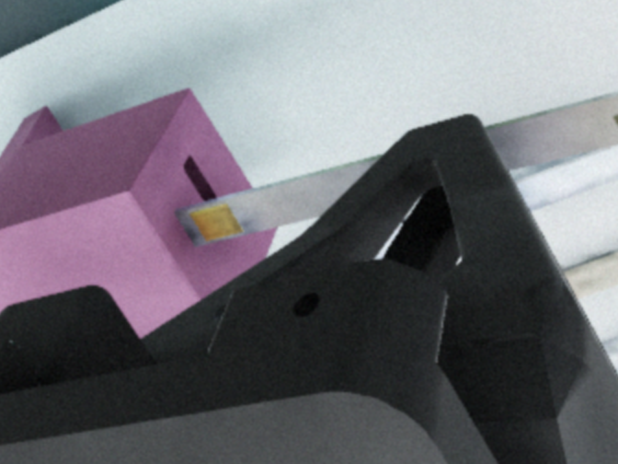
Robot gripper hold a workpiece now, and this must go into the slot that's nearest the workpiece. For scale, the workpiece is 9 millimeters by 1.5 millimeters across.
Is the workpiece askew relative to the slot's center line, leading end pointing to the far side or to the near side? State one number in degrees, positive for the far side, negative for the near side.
0
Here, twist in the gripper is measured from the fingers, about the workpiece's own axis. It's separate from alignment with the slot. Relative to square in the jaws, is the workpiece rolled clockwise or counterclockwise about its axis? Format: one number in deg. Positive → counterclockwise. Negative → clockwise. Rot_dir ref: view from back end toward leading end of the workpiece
-1
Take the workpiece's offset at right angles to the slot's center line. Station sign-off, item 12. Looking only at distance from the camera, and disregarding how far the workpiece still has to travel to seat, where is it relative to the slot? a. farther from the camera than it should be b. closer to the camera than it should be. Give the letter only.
b
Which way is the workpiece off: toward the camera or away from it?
Toward the camera, 9.4 mm.
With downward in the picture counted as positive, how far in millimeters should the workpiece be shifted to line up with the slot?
-8.1 mm
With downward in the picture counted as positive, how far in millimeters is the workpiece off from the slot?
+8.1 mm
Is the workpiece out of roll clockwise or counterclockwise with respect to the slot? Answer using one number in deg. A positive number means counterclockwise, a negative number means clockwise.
-1
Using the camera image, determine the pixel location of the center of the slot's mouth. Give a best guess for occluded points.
(199, 182)
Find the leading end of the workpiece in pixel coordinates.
(185, 227)
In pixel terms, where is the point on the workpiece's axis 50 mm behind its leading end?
(397, 174)
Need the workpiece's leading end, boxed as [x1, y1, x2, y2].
[174, 208, 197, 247]
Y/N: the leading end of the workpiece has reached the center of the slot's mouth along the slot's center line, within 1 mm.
Yes
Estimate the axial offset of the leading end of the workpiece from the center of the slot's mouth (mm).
0.5 mm
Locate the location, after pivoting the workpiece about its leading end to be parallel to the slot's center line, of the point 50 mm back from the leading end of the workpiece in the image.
(396, 170)
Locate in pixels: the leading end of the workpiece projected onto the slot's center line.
(201, 181)
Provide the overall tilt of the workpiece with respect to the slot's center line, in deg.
1°
